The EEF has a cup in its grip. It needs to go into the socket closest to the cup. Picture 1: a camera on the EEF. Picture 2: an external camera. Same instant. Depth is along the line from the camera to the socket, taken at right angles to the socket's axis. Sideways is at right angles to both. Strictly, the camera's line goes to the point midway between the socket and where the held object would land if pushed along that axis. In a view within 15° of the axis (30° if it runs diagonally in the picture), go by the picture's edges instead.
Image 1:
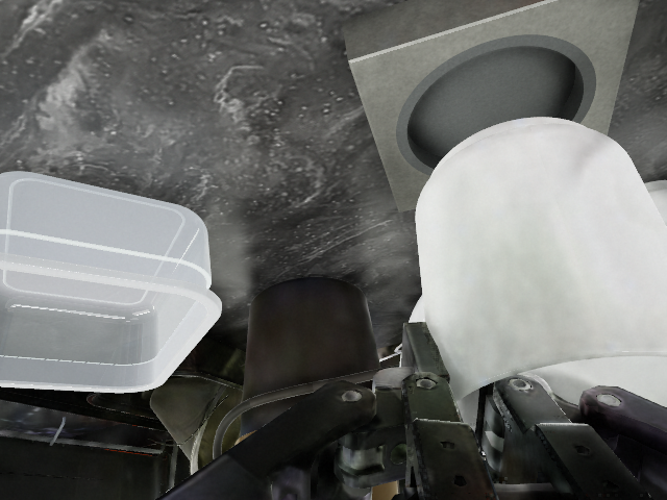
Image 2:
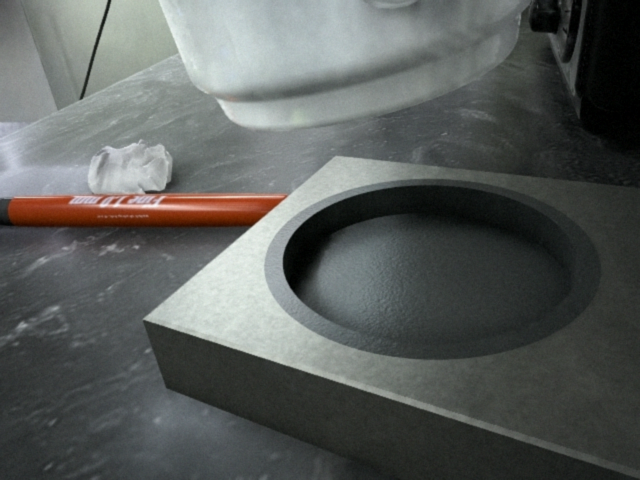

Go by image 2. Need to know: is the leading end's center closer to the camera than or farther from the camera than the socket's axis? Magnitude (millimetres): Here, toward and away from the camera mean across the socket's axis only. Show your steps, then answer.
Image 2: leading end at (365, 76), socket at (422, 246)
Image 1: leading end at (514, 186), socket at (492, 119)
Let g be the gap along the axis, d the offset away from image 2's camera, and s the offset to the right in image 2
s ≈ -13.1 mm
In image 2 it looks 39.8 mm out along the axis: 0.85 g + 0.53 d + 0.03 s = 39.8
In image 1 it looks -0.6 mm across the axis (right is positive): 0.98 d + 0.19 s = -0.6
Solving: g = 46.1 mm, d = 1.9 mm
Final answer: Farther, 1.9 mm
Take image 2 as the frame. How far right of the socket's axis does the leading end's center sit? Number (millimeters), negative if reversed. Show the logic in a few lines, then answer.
Leading end at (365, 76), socket at (422, 246)
Gap along the axis ≈ 46.1 mm
Pushed straight in, it lands at (374, 243)
Its miss has a component of 48.1 px left
Scale that way ≈ 3.67 px/mm
Offset = 48.1 / 3.67 = 13.1 mm
Final answer: -13.1
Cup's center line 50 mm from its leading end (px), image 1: (545, 296)
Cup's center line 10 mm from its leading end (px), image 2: (355, 32)
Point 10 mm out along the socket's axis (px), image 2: (422, 214)
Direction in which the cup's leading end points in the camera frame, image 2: [0.26, 0.84, 0.48]
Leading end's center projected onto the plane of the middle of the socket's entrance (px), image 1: (484, 100)
